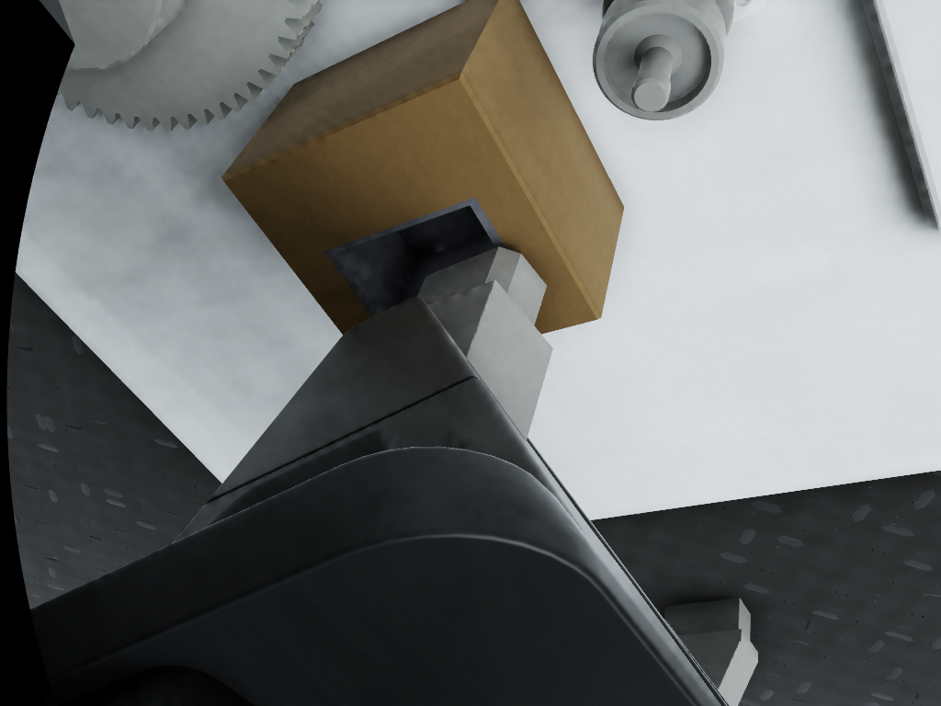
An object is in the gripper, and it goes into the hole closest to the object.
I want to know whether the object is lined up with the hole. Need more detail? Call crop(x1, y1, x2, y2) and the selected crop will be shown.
crop(290, 90, 870, 670)
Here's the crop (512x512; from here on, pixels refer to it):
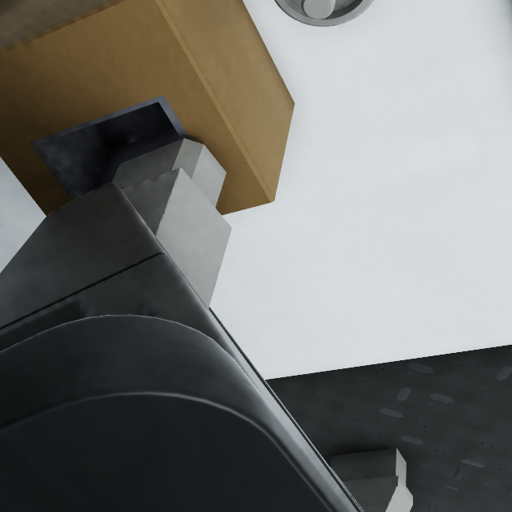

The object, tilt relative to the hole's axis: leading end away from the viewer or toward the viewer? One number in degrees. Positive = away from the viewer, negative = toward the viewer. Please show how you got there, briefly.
If it were straight, the object would be seen about 41° from end-on
It's seen about 46° from end-on
Its tail end leans 46 - 41 = 5° away from the viewer, so its leading end points toward the viewer
Answer: -5

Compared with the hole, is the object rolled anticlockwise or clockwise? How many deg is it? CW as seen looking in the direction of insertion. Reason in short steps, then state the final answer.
Across its leading end, its midline runs from (150, 151) to (182, 188)
Matched to the hole, that would run from (153, 150) to (180, 189)
So it's rolled about 7° anticlockwise
Answer: 7° anticlockwise

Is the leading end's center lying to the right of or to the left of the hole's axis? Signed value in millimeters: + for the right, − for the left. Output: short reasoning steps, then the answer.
Leading end at (167, 170), hole at (118, 157)
Gap along the axis ≈ 0.9 mm
Pushed straight in, it lands at (168, 166)
Its miss has a component of 49.2 px to the right
Scale that way ≈ 6.64 px/mm
Offset = 49.2 / 6.64 = 7.4 mm
Answer: 7.4
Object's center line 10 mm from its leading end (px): (148, 218)
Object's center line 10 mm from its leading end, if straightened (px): (151, 214)
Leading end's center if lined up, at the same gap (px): (117, 161)
